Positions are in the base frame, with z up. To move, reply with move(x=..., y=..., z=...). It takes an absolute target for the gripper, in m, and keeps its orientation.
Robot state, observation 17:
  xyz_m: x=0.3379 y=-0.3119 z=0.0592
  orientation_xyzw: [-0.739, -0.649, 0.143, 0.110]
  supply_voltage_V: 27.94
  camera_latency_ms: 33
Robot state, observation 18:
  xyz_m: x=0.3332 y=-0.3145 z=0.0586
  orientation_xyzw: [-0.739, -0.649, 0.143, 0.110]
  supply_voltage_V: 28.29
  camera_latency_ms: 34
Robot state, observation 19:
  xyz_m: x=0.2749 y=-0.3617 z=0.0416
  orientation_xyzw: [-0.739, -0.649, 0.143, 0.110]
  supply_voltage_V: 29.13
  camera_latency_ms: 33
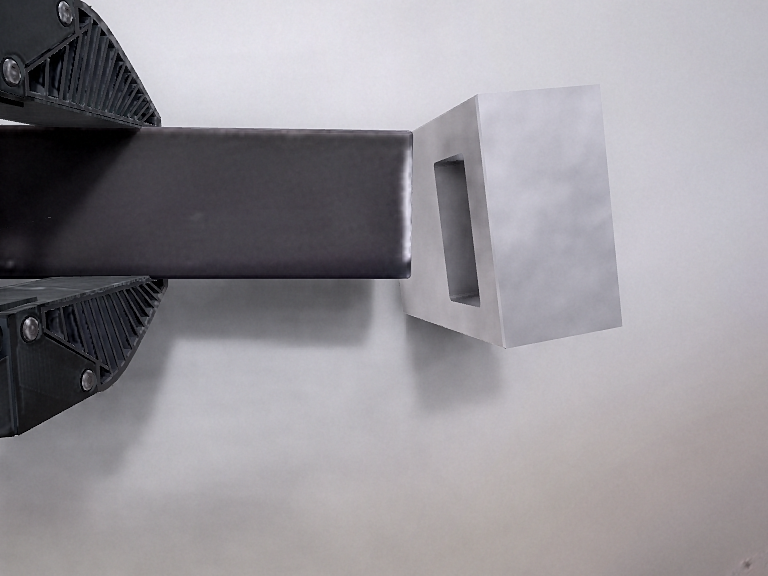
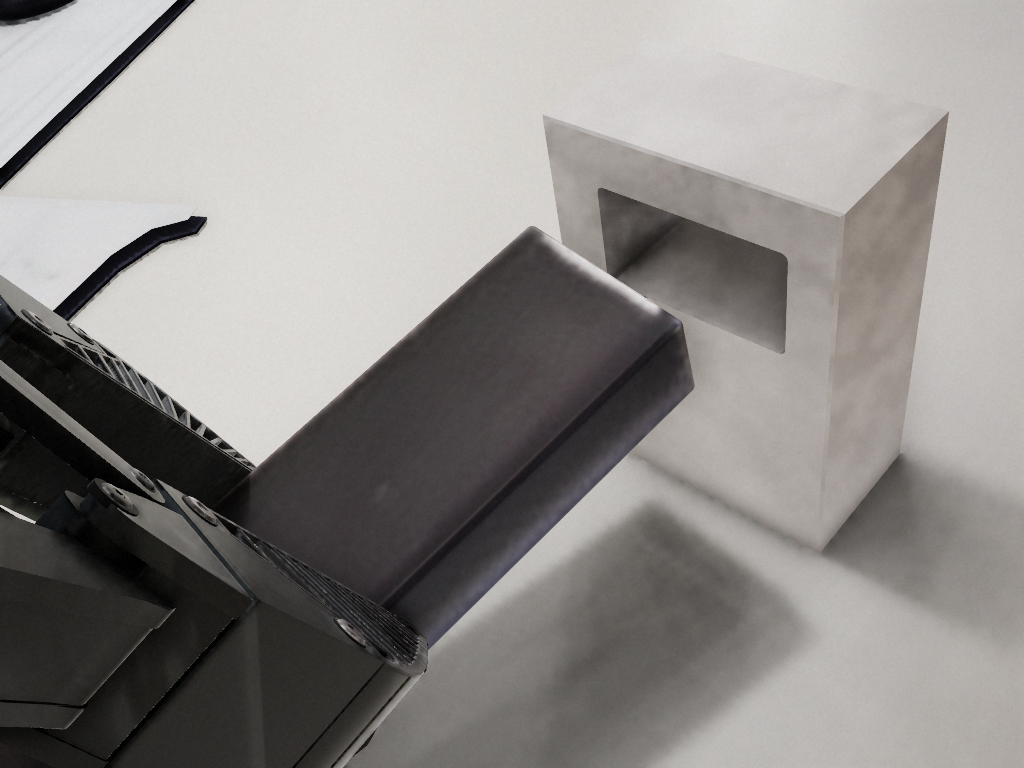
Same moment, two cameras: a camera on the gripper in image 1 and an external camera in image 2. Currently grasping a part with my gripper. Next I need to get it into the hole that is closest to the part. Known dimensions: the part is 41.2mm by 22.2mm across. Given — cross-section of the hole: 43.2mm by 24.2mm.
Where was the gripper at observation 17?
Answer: x=0.3379 y=-0.3119 z=0.0592

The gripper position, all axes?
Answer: x=0.2749 y=-0.3617 z=0.0416
